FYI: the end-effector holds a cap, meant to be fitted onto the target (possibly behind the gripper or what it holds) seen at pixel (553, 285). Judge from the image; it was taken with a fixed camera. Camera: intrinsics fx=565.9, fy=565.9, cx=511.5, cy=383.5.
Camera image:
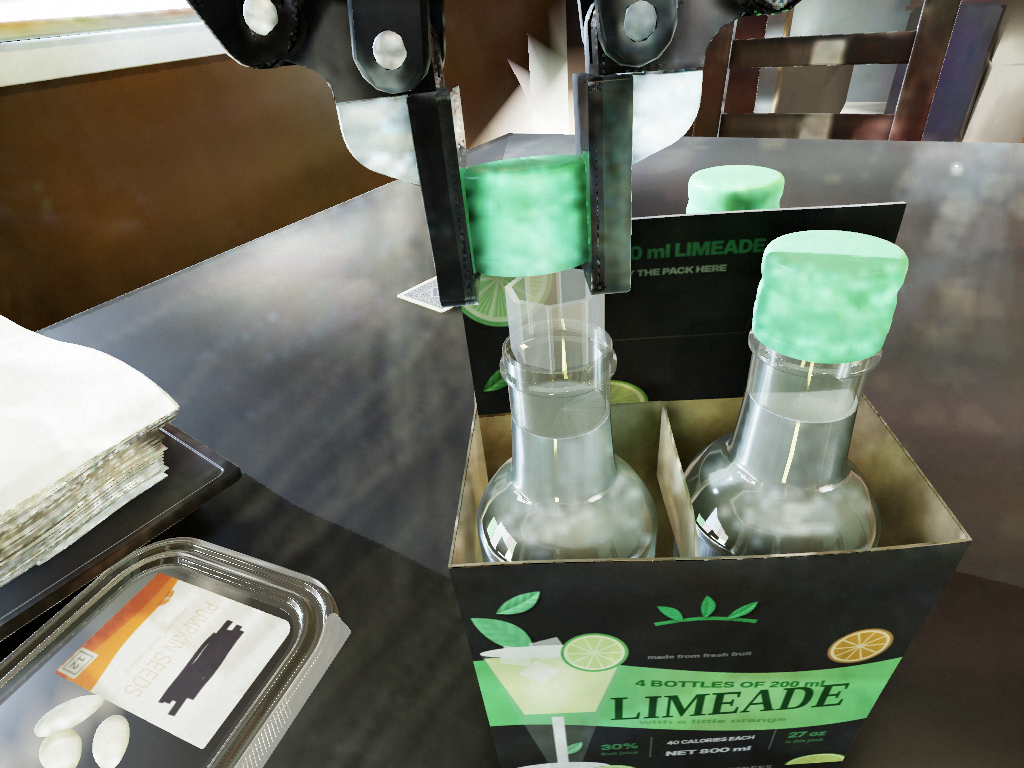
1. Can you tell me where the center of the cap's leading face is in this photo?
(531, 259)
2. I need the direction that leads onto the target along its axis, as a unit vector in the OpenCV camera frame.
[0.09, 0.83, 0.56]
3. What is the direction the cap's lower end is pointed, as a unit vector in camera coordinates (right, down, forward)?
[0.11, 0.89, 0.45]
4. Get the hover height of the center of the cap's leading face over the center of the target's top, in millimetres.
4.5 mm
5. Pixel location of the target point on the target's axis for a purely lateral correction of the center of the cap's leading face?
(552, 265)
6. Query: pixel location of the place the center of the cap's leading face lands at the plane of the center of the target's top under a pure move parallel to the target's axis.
(533, 279)
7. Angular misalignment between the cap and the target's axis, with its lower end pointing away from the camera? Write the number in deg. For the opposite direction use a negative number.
-7
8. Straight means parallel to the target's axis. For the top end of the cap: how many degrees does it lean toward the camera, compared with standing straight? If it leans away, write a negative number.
-7°
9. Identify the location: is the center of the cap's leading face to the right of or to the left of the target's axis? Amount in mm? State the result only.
left, 4.2 mm
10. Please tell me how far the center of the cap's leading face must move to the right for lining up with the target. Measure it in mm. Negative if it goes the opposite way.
+4.2
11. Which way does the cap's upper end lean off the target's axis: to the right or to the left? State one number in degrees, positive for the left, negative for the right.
+1
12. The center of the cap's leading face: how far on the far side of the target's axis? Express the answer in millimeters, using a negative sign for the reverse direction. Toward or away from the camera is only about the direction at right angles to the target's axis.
+4.0
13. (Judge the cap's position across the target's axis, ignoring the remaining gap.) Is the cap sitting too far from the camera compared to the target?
Yes
